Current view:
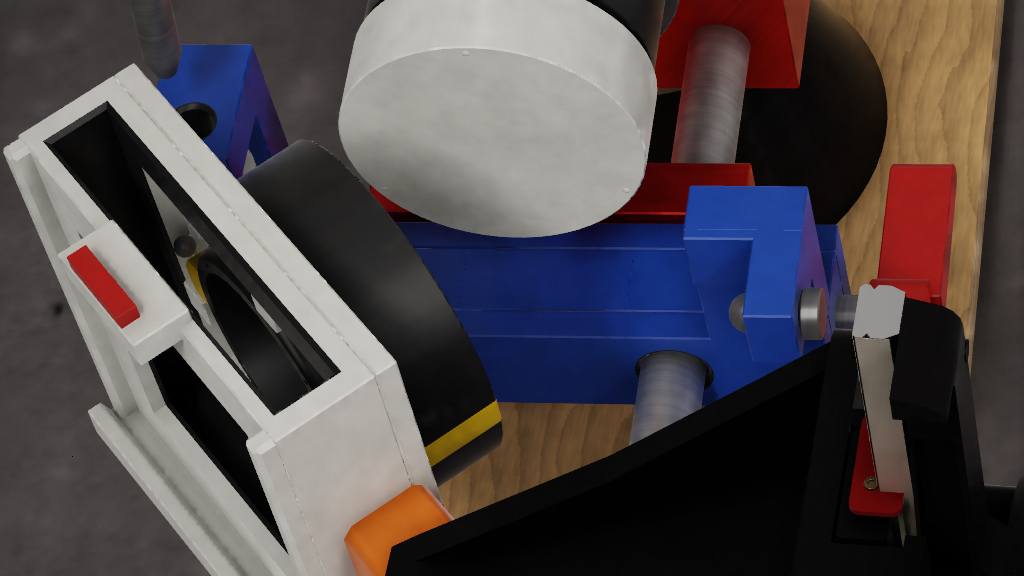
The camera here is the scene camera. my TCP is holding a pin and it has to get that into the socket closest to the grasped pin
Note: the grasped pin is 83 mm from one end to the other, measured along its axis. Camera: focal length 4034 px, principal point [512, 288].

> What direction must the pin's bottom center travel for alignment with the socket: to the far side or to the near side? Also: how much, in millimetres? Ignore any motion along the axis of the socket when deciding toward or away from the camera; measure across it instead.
Near side, 3.0 mm
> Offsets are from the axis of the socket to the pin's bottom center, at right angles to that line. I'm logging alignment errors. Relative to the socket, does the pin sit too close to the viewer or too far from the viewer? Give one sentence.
It sits too far from the viewer.
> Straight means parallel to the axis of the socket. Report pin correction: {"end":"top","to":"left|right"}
{"end":"top","to":"left"}
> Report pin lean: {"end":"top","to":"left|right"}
{"end":"top","to":"right"}
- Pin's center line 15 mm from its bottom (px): [153, 16]
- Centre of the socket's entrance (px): [191, 123]
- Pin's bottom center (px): [165, 70]
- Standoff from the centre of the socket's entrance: 11.9 mm
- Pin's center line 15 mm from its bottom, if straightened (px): [144, 15]
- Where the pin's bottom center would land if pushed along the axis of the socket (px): [182, 113]
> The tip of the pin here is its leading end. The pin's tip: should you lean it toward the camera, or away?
toward
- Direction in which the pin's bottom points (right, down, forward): [0.07, 0.58, 0.81]
